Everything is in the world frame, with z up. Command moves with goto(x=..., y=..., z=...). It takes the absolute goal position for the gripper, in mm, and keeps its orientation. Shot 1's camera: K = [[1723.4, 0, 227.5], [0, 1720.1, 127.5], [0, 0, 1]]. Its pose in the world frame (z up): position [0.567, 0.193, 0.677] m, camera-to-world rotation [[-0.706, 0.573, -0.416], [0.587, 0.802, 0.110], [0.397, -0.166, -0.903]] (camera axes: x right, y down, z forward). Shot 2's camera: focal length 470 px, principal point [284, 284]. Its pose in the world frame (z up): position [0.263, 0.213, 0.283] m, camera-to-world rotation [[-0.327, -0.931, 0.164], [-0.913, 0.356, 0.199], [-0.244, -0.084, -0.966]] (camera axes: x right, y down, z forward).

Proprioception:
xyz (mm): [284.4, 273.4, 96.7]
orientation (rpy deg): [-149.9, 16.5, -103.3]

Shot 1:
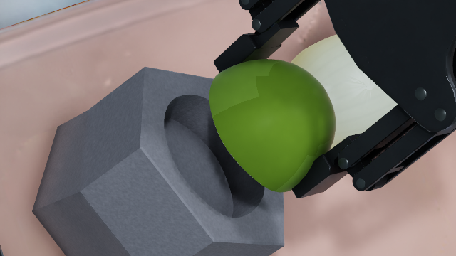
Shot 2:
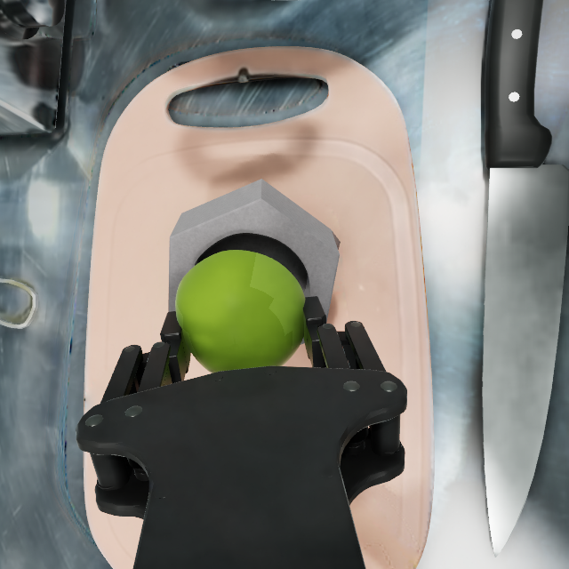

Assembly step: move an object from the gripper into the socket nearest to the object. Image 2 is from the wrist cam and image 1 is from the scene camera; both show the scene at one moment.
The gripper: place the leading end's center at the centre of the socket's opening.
goto(x=295.6, y=272.9, z=74.8)
